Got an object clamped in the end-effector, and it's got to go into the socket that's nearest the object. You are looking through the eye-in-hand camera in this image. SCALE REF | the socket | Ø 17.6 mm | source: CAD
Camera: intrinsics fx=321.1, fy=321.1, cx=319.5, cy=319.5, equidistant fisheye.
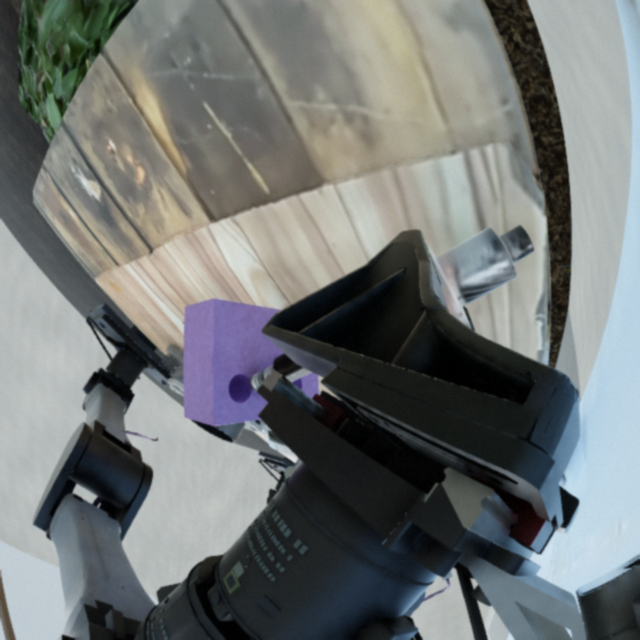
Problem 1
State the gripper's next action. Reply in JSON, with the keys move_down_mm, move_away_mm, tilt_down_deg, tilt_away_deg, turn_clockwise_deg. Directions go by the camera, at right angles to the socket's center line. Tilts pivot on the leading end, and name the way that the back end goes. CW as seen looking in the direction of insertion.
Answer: {"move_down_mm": 3.7, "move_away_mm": -9.8, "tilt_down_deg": 22, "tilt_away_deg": -4, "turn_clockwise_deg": 0}
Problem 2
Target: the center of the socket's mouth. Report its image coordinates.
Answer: [240, 388]
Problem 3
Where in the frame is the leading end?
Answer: [256, 383]
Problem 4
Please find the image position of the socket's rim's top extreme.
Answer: [241, 374]
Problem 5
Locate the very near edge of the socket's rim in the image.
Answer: [228, 387]
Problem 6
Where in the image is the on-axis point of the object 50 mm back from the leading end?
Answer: [319, 351]
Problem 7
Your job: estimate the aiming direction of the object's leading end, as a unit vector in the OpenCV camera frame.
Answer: [-0.78, 0.45, 0.43]
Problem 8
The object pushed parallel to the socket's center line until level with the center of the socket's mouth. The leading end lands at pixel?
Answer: [253, 383]
